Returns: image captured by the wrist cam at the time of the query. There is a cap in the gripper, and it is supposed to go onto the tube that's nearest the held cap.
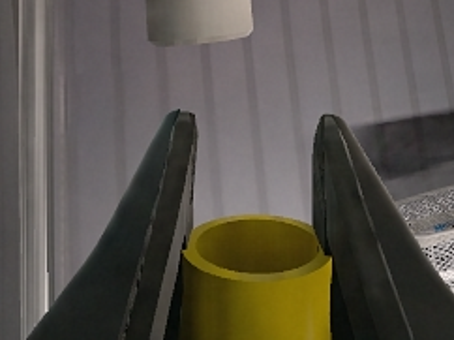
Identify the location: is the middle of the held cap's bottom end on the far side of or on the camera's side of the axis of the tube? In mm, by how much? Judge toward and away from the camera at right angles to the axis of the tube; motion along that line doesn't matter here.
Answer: Hard to tell from this view: somewhere between 8.0 mm to the camera's side and 10.0 mm to the far side. I'd look again from closer, or from another side.
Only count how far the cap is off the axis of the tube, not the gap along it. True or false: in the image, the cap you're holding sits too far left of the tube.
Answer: False
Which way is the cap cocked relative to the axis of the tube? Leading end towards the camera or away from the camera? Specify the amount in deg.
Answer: away, 2°
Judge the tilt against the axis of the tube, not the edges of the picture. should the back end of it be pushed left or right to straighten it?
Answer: right
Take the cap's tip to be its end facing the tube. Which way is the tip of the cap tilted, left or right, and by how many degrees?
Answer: Right, 6 degrees
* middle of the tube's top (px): [201, 39]
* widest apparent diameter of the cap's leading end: 152 px
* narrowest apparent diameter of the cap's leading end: 67 px
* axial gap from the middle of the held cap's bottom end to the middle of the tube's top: 34.2 mm
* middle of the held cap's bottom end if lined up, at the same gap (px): [218, 245]
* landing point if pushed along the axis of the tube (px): [237, 36]
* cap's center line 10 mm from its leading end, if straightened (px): [263, 310]
